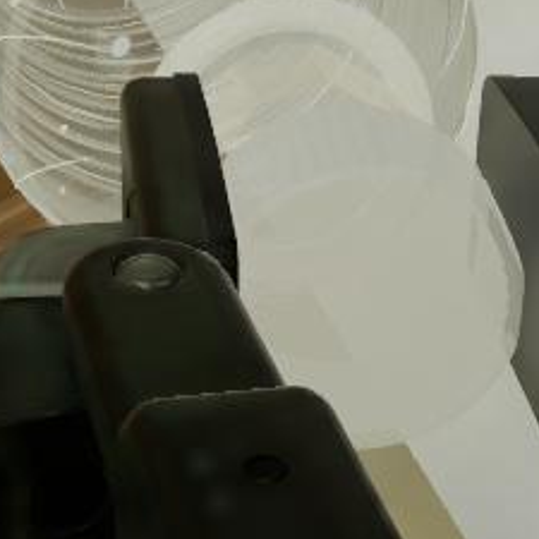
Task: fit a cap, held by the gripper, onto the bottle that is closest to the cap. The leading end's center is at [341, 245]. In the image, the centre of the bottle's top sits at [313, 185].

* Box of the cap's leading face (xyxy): [186, 102, 495, 378]
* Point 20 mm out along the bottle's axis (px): [366, 266]
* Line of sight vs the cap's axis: 29 degrees
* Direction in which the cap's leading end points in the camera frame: [0.00, -0.39, 0.92]
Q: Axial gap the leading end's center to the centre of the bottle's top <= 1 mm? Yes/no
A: No
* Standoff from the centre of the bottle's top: 10.1 mm
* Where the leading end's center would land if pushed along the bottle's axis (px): [316, 205]
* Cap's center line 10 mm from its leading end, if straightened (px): [369, 289]
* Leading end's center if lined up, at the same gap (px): [338, 224]
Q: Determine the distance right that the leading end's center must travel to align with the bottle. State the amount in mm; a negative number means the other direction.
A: -0.4
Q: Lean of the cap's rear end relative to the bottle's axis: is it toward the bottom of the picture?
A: Yes
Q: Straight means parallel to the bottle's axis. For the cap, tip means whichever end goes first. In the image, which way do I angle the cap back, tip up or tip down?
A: Tip down
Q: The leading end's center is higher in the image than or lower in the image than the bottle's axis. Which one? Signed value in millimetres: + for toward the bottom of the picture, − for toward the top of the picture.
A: 2.2
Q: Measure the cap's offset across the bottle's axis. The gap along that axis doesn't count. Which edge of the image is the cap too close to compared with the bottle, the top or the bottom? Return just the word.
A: bottom
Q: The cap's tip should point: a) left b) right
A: a
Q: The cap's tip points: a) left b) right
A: b
